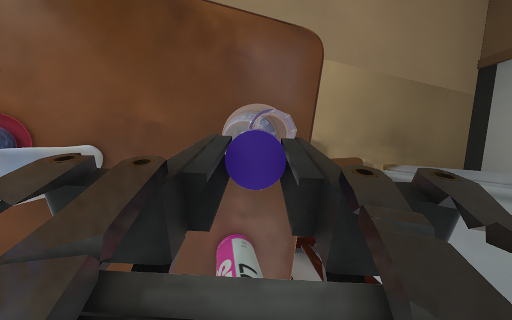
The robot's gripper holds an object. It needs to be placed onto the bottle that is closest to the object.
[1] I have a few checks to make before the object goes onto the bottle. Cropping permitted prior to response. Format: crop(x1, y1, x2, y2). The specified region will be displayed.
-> crop(180, 70, 330, 220)
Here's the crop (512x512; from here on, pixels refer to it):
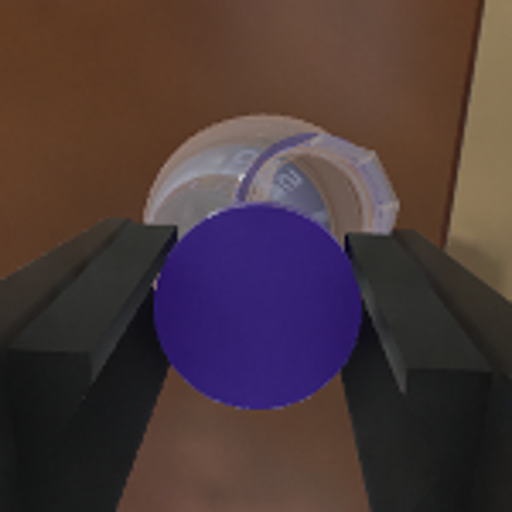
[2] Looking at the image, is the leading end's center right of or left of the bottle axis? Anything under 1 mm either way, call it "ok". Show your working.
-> Leading end at (258, 298), bottle at (328, 209)
Gap along the axis ≈ 6.3 mm
Pushed straight on, it lands at (252, 297)
Its miss has a component of 76.5 px left
Scale that way ≈ 5.42 px/mm
Offset = 76.5 / 5.42 = 14.1 mm
So: Left
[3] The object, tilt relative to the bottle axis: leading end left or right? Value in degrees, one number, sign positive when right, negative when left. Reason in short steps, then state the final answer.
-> Leading end at (258, 298)
10 mm back along its center line: (257, 310)
If it were straight, that would be at (270, 301)
The difference has a component of 13.1 px left
At about 6.4 px/mm, that's 13.1 / 6.4 = 2.0 mm
Its tail end leans asin(2.0 / 10) = 12° that way, so its leading end points right
So: 12
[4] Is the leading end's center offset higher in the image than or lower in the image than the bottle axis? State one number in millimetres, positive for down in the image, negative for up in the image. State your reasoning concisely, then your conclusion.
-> Leading end at (258, 298), bottle at (328, 209)
Gap along the axis ≈ 6.3 mm
Pushed straight on, it lands at (252, 297)
Its miss has a component of 88.2 px down in the image
Scale that way ≈ 5.58 px/mm
Offset = 88.2 / 5.58 = 15.8 mm
So: 15.8
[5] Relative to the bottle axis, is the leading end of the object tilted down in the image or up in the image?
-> Up
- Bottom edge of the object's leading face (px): (259, 391)
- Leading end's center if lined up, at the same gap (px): (339, 206)
